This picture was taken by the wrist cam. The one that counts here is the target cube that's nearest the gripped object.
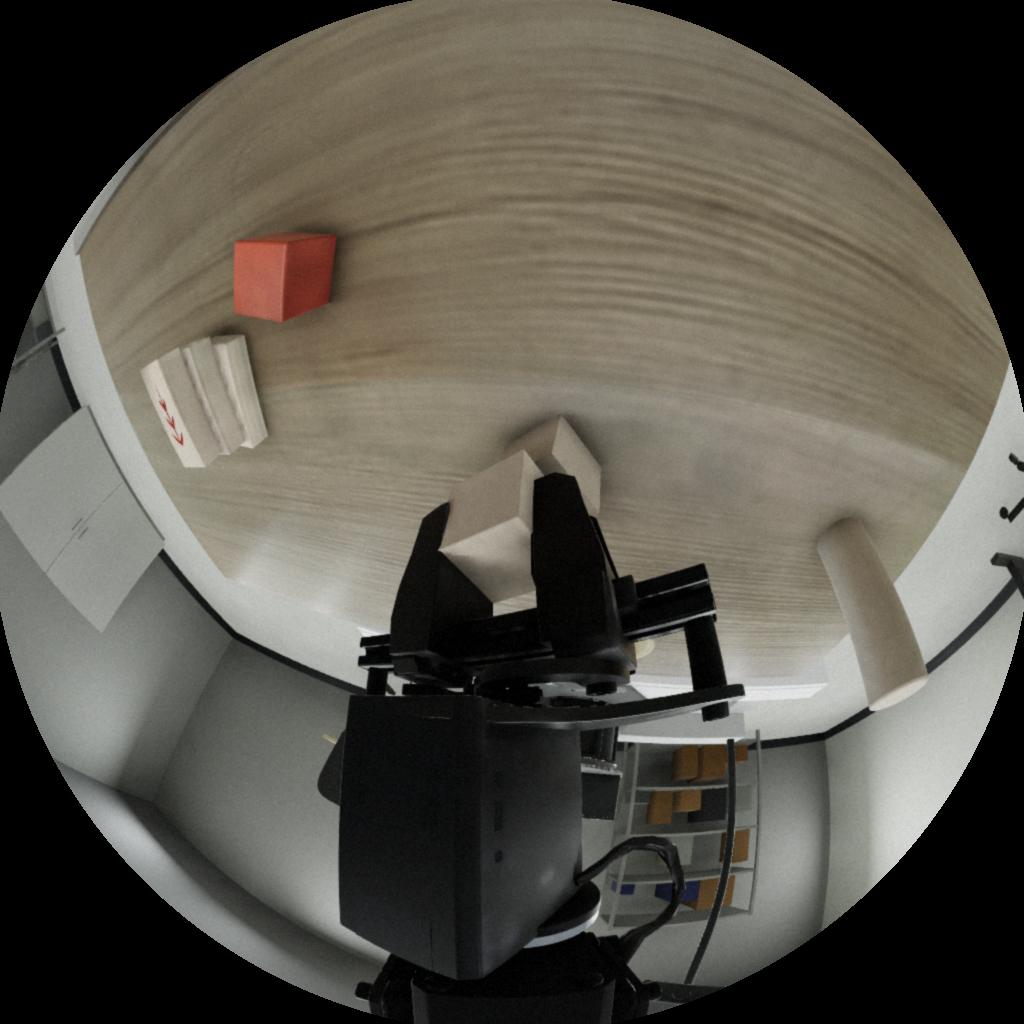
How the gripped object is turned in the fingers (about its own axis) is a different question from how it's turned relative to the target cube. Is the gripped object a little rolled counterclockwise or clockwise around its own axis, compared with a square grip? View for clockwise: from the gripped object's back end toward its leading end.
counterclockwise

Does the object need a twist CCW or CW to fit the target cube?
It needs a 6° twist CCW.

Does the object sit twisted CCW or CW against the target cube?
It sits twisted 6° CW.

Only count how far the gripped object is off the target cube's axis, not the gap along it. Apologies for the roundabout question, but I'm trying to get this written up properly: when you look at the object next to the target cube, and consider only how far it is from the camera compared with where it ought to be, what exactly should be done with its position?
Move it farther from the camera

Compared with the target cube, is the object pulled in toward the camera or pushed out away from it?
Pulled in

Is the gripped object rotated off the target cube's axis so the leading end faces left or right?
left

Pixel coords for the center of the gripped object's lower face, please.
[511, 498]

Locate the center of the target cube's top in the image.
[542, 501]

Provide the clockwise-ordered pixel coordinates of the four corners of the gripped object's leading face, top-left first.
[451, 486], [523, 448], [570, 509], [501, 537]

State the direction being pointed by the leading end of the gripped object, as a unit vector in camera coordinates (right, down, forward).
[0.07, -0.69, 0.72]

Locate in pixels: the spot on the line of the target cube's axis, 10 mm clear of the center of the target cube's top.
[538, 521]

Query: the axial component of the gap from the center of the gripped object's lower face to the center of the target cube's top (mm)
4.9

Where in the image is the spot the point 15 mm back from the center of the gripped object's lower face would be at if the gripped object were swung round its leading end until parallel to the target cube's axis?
[500, 529]

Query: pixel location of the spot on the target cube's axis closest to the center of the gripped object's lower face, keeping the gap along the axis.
[540, 511]
